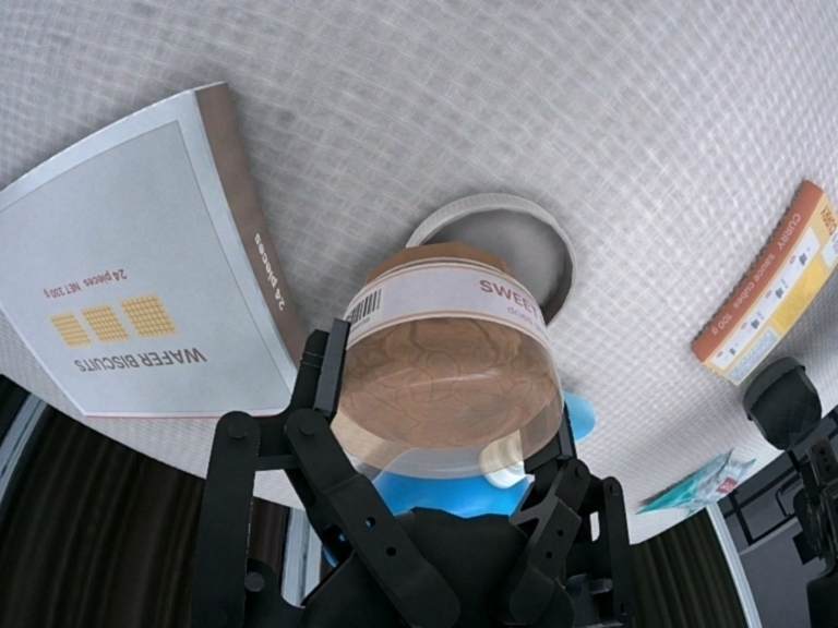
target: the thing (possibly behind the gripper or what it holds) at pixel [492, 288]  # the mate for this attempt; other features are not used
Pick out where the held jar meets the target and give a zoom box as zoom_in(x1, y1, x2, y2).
zoom_in(250, 90, 700, 540)
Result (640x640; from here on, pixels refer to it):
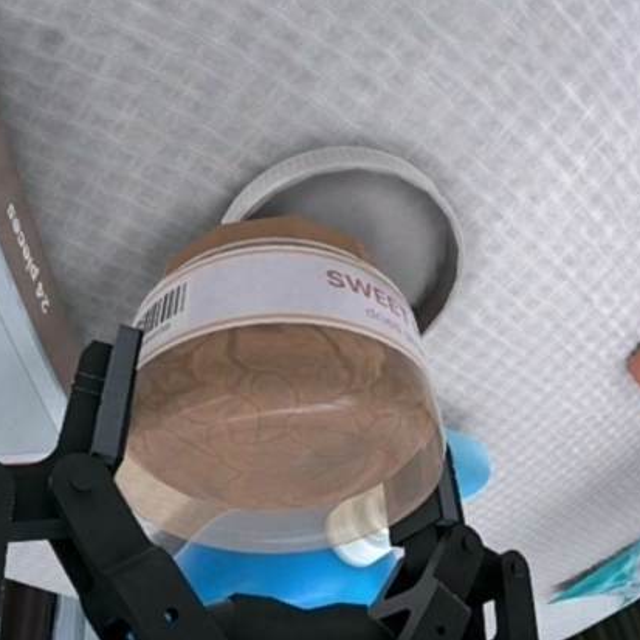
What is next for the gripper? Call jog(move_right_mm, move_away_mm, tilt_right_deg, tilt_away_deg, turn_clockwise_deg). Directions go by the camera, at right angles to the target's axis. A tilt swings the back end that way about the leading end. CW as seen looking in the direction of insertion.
jog(24.8, -2.4, 4, -4, 0)
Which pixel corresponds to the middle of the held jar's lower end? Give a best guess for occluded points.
(272, 317)
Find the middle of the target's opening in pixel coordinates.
(344, 282)
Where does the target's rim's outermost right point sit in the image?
(458, 254)
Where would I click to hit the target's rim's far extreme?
(359, 366)
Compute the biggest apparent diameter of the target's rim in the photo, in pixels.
240 px
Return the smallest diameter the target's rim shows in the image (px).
195 px
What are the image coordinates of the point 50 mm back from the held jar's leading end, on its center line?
(279, 454)
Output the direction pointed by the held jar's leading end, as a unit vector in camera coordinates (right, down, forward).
[0.01, -0.69, 0.72]
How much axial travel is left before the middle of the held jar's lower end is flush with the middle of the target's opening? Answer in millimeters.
6 mm
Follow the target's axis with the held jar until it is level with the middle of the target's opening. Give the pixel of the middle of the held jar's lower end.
(270, 306)
